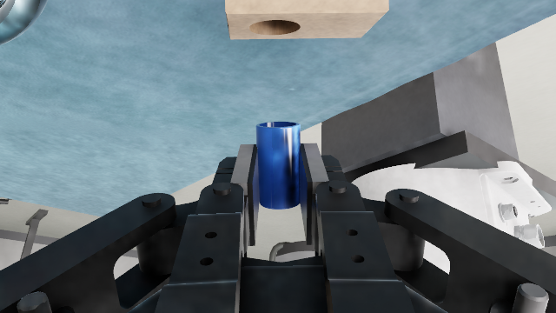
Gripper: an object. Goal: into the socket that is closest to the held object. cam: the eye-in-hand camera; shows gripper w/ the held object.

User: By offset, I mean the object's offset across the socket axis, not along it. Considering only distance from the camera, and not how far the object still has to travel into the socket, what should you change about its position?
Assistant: Move it closer to the camera
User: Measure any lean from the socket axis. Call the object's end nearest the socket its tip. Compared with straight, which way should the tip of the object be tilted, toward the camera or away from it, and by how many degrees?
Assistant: Away from the camera, 11.5°
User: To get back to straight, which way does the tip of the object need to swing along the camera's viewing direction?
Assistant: Away from the camera
